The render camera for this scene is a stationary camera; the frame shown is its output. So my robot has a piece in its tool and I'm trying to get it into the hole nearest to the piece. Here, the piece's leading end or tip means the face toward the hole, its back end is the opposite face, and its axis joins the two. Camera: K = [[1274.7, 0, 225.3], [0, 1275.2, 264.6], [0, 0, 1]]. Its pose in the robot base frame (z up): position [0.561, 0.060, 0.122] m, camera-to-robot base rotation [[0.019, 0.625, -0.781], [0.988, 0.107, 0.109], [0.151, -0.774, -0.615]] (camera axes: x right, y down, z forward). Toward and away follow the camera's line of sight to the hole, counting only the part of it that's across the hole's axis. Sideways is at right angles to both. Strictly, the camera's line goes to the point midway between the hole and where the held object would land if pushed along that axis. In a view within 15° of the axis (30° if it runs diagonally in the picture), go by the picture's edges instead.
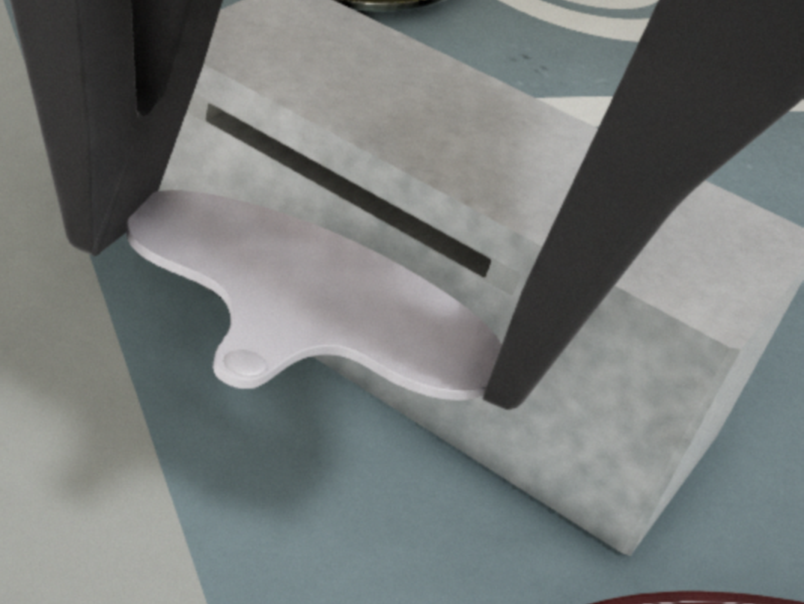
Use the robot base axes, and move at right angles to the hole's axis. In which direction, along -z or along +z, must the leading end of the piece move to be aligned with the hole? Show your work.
Move down in the image ≈ -6.6 mm, along [0.54, 0.65, -0.54]
Move farther from the camera ≈ 14.6 mm, along [-0.35, -0.41, -0.84]
z: -6.6 × -0.54 + 14.6 × -0.84 = -8.7 mm
Answer: -z
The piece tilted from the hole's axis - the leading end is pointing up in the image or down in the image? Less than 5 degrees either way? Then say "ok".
up
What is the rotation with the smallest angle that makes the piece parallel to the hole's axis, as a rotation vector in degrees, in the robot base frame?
[0, 0, -9]
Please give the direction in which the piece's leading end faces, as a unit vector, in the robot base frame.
[-0.86, 0.52, 0.00]
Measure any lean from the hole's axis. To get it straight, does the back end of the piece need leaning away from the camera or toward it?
Away from the camera
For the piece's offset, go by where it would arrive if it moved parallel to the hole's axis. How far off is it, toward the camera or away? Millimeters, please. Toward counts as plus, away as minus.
+14.6 mm
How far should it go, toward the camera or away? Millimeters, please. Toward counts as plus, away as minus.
-14.6 mm
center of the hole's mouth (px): [339, 185]
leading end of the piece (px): [351, 244]
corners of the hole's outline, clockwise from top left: [208, 102], [492, 259], [485, 278], [205, 120]
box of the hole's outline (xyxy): [205, 102, 492, 278]
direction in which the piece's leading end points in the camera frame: [0.50, -0.48, 0.72]
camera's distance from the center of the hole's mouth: 16.7 cm
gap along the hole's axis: 20.3 mm
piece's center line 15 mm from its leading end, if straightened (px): [270, 303]
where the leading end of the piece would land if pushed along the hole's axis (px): [443, 177]
